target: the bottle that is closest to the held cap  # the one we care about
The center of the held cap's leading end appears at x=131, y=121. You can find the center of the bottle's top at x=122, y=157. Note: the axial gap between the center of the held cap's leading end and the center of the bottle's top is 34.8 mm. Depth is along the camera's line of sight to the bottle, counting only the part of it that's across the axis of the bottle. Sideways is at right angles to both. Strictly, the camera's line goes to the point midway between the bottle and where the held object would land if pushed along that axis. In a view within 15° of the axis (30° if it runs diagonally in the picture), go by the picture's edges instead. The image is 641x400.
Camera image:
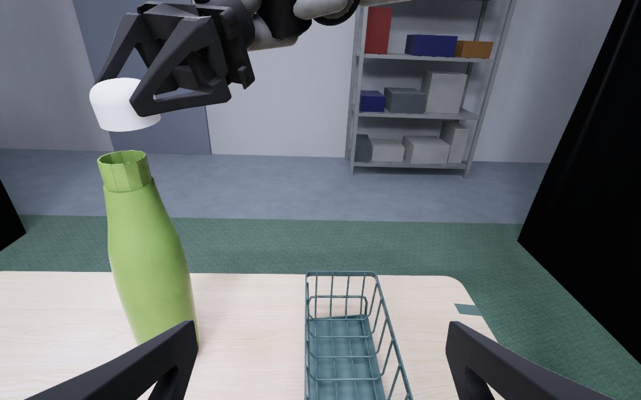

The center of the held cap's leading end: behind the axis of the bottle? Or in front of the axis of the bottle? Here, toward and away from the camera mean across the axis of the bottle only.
in front
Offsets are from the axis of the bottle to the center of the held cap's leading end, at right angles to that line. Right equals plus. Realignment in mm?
-13 mm
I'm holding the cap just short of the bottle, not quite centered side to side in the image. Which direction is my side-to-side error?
Rightward.
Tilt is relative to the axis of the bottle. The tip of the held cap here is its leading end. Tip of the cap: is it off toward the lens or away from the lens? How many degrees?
Away from the lens, 5°
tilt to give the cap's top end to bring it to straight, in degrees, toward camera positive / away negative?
-5°
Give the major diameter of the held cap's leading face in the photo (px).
61
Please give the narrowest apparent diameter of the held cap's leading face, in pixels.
18
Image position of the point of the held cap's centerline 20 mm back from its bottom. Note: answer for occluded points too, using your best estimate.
x=122, y=95
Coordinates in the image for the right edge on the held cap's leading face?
x=160, y=116
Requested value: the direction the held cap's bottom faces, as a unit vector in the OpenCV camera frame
[-0.02, 0.82, 0.57]
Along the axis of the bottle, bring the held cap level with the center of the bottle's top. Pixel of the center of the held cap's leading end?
x=141, y=162
